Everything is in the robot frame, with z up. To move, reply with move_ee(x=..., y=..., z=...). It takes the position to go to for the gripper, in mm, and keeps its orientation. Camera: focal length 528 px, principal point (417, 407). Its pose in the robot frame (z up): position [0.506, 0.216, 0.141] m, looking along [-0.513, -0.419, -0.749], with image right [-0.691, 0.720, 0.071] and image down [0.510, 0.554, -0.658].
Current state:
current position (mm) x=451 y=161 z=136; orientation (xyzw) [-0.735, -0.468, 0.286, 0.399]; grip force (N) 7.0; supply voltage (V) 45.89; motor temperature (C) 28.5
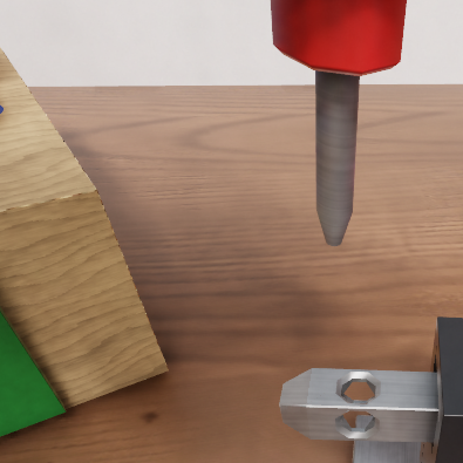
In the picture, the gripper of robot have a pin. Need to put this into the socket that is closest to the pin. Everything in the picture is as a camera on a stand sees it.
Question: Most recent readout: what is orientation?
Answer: [-0.735, -0.468, 0.286, 0.399]

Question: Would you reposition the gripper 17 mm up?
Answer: move_ee(x=451, y=161, z=153)
